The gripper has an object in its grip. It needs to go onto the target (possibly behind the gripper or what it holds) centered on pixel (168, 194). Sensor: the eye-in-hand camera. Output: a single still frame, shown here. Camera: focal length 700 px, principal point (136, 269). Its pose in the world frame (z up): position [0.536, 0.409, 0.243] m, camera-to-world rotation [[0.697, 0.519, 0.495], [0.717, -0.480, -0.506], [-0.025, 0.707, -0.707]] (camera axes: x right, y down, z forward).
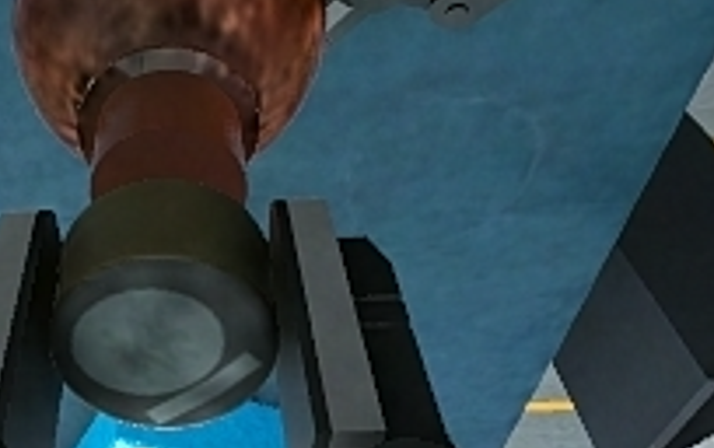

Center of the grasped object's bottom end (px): (164, 271)
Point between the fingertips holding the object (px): (164, 283)
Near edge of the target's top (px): (167, 126)
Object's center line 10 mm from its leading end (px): (164, 314)
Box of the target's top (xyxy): [89, 127, 248, 251]
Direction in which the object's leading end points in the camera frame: [0.04, -0.57, 0.82]
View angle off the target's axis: 39°
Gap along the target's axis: 14.7 mm
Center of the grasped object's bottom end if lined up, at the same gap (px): (168, 258)
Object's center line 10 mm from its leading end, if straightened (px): (165, 323)
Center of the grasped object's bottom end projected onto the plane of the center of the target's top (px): (164, 206)
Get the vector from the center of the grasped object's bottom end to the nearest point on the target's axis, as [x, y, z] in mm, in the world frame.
[-1.5, 2.1, 0.0]
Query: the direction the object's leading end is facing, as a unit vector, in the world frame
[0.14, -0.11, -0.98]
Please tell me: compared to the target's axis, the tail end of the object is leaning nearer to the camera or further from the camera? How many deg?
10° nearer
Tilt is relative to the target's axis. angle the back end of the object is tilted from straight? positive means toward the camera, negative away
+10°
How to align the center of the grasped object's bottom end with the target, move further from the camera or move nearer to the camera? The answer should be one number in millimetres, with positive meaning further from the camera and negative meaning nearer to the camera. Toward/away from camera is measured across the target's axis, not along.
-2.5
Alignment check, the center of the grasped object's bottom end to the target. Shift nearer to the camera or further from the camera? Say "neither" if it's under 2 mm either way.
Nearer
